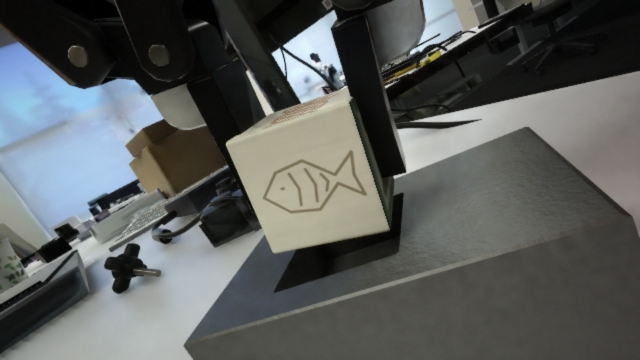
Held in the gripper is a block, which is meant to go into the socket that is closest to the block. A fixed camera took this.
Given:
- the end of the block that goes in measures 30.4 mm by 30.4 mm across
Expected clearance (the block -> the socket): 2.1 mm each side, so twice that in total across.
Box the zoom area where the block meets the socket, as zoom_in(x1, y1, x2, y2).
zoom_in(220, 60, 490, 330)
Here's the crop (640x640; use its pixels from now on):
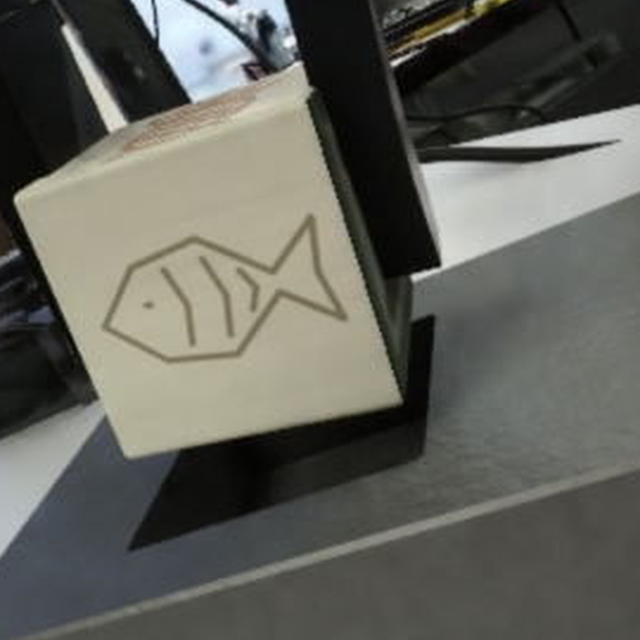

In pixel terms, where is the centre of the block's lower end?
(283, 368)

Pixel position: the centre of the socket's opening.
(293, 422)

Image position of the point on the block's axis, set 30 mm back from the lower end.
(194, 120)

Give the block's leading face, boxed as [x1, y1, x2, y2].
[124, 289, 415, 463]

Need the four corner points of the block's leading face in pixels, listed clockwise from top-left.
(196, 341), (415, 289), (407, 407), (124, 463)

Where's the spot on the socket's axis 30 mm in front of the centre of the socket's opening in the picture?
(170, 197)

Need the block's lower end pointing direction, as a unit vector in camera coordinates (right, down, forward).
[0.33, 0.90, 0.29]

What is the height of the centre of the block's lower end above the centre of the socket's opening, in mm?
6.5 mm

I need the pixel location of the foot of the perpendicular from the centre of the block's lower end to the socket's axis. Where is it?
(268, 376)

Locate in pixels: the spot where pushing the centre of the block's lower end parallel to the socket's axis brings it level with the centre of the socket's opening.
(308, 415)

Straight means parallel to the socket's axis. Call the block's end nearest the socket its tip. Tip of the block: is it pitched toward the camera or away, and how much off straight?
Away, 4°

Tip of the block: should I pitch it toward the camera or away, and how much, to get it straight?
Toward, 4°

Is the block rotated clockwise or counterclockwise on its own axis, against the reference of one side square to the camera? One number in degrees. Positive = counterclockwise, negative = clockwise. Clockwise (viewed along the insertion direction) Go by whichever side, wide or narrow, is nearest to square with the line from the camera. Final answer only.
-18

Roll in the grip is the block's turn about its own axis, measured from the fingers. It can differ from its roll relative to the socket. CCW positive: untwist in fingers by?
+2°

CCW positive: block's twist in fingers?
-2°

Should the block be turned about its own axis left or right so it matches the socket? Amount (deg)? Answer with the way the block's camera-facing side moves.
left, 1°

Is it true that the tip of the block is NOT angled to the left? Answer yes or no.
no

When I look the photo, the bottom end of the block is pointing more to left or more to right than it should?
left
